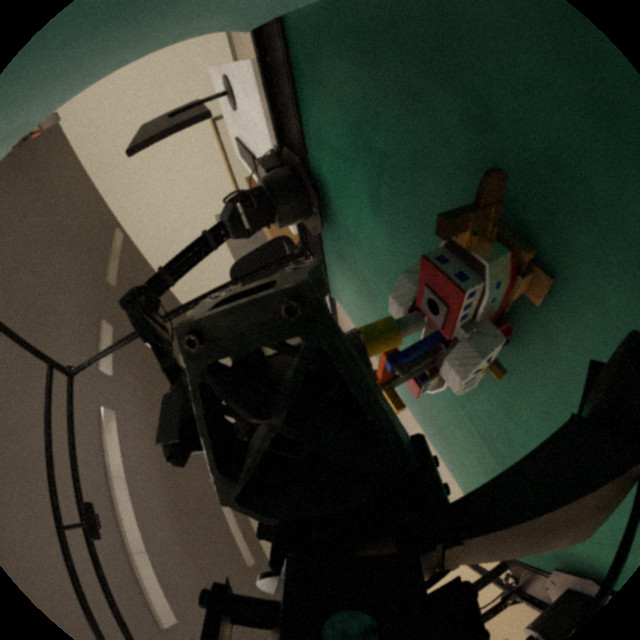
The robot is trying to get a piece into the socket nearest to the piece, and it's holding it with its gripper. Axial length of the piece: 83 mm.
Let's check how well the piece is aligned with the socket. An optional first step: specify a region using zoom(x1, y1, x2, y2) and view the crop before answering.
zoom(360, 270, 490, 400)
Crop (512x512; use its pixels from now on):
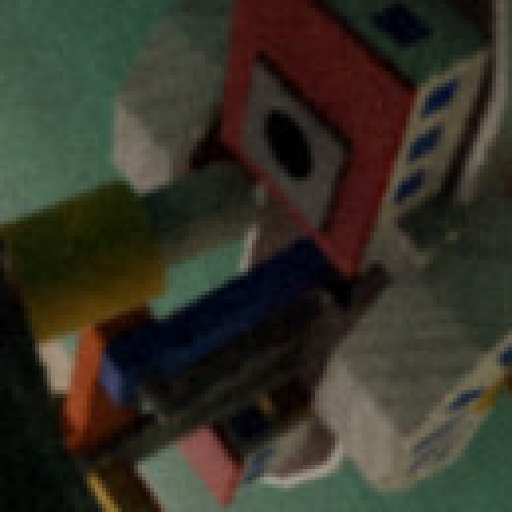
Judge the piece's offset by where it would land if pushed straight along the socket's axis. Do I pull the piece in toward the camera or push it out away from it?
Push it out away from the camera, 8 mm.
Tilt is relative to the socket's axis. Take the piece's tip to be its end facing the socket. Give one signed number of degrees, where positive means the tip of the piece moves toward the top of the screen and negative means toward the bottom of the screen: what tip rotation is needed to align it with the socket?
6
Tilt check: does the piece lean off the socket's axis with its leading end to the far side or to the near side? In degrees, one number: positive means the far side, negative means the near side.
-8
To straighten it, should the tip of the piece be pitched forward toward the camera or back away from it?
The tip should be pitched back away from the camera.
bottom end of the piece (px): (245, 193)
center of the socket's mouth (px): (288, 145)
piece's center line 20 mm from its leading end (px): (146, 234)
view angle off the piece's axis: 71°
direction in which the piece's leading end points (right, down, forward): [0.93, -0.36, -0.02]
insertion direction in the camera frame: [0.89, -0.43, 0.14]
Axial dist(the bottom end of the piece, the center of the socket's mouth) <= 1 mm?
no
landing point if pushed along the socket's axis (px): (315, 154)
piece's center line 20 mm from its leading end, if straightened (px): (155, 243)
